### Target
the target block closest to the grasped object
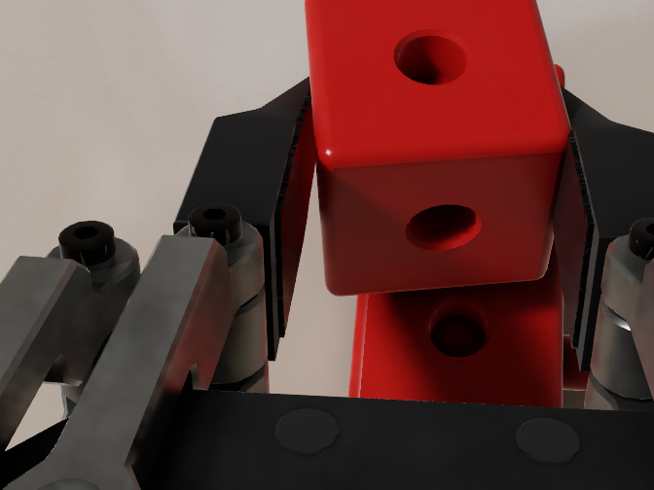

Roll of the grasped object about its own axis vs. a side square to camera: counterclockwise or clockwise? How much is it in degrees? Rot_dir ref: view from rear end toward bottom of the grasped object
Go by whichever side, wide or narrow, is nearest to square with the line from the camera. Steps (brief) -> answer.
Across its bottom, its midline runs from (320, 213) to (527, 197)
Square to the camera, that would run from (320, 200) to (528, 211)
So it's rolled about 9° counterclockwise
Final answer: 9° counterclockwise
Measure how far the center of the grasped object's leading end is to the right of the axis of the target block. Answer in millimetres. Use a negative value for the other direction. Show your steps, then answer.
Bottom at (424, 205), target block at (465, 228)
Gap along the axis ≈ 7.8 mm
Pushed straight on, it lands at (424, 223)
Its miss has a component of 41.3 px left
Scale that way ≈ 5.8 px/mm
Offset = 41.3 / 5.8 = 7.1 mm
Final answer: -7.1
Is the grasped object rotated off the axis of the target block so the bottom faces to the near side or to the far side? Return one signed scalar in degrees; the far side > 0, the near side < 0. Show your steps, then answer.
Bottom at (424, 205)
30 mm back along its center line: (431, 80)
If it were straight, that would be at (425, 122)
The difference has a component of 45.6 px to the far side
At about 6.13 px/mm, that's 45.6 / 6.13 = 7.4 mm
Its rear end leans asin(7.4 / 30) = 14° that way, so its bottom points to the near side
Final answer: -14
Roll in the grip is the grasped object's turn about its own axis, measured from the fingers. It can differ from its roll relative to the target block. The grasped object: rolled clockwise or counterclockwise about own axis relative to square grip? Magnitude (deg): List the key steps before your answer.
Across its bottom, its midline runs from (320, 213) to (527, 197)
Square in the fingers, that would run from (320, 201) to (528, 209)
So it's rolled about 8° counterclockwise
Final answer: 8° counterclockwise
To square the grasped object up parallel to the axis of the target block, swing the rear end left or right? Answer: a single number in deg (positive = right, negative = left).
-1
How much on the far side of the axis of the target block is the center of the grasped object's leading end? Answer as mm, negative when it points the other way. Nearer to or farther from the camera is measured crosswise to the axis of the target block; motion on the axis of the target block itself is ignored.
0.5
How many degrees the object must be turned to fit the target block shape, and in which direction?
10° clockwise
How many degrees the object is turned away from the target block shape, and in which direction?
10° counterclockwise
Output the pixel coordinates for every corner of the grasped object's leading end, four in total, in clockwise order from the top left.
(314, 134), (509, 121), (546, 284), (327, 302)
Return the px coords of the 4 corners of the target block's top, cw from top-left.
(383, 51), (565, 61), (561, 435), (350, 421)
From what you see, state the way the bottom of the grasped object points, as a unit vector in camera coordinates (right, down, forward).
[-0.02, 0.63, 0.78]
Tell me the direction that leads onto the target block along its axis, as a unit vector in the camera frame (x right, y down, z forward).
[0.01, 0.42, 0.91]
